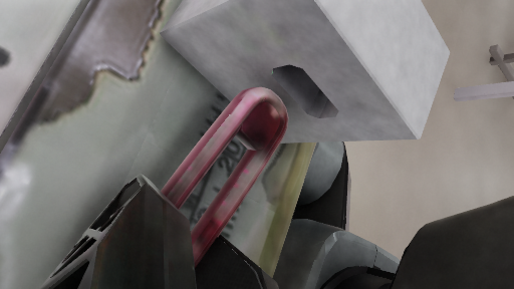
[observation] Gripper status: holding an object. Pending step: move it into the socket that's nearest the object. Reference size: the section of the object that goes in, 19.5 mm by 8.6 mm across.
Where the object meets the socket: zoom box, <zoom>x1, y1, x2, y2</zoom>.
<zoom>160, 0, 410, 250</zoom>
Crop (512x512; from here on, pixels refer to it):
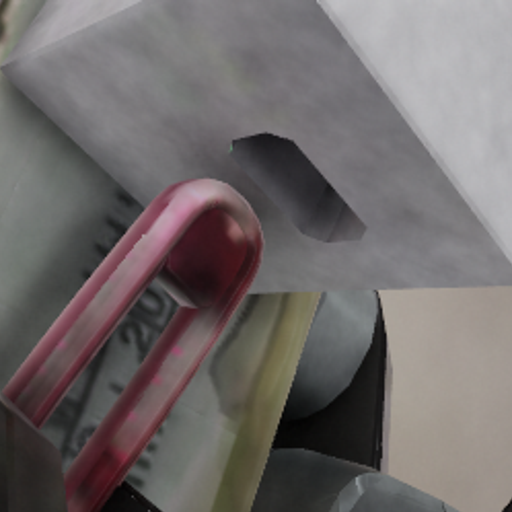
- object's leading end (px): (236, 200)
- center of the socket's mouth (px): (298, 191)
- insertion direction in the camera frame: [0.43, -0.82, 0.38]
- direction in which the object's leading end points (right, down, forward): [0.55, -0.77, 0.32]
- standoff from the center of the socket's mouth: 4.0 mm
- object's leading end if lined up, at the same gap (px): (287, 213)
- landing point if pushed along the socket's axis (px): (247, 179)

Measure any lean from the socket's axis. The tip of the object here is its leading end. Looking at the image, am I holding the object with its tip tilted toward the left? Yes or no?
No

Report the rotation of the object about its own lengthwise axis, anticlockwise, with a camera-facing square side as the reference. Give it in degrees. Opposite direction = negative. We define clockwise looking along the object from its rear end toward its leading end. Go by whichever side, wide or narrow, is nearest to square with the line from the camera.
-30

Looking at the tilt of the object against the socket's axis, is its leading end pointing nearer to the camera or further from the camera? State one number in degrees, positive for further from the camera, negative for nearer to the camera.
-4

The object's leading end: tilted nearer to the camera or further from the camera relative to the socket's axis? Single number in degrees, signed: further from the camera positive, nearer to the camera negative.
-4

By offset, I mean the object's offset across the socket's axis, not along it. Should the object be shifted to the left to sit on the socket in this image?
No

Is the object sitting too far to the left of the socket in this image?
Yes

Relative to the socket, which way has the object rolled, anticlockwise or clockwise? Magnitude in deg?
0°

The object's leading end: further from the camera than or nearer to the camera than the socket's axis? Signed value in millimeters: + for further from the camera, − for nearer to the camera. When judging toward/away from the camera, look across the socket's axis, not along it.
3.4

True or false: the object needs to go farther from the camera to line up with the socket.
False
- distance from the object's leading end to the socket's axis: 8.1 mm
